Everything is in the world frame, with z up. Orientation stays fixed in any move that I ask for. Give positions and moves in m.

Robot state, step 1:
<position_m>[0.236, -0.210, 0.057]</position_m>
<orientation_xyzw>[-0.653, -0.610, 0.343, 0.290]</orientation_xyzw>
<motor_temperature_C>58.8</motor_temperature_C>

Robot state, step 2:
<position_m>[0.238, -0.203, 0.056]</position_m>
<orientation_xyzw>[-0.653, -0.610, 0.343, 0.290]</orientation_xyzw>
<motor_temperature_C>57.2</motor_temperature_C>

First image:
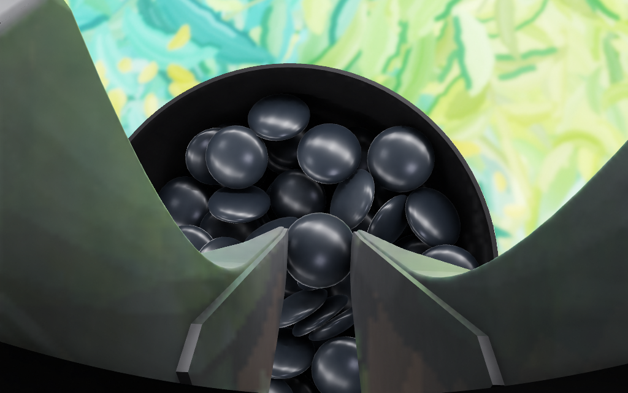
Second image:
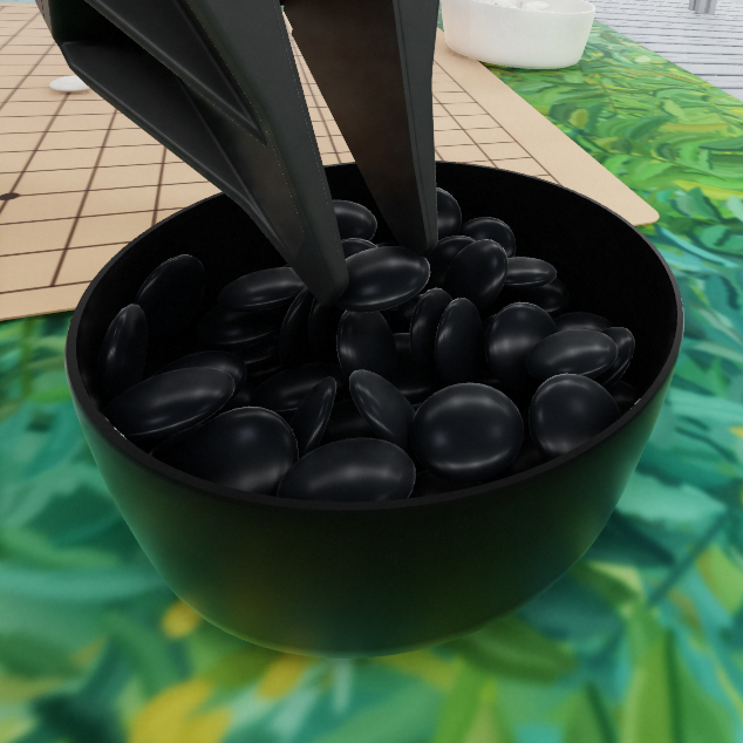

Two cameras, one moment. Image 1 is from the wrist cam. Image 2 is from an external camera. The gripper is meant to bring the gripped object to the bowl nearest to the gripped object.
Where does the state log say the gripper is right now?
[0.238, -0.203, 0.056]
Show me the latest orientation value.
[-0.653, -0.610, 0.343, 0.290]
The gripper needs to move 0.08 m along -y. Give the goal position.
[0.238, -0.283, 0.056]
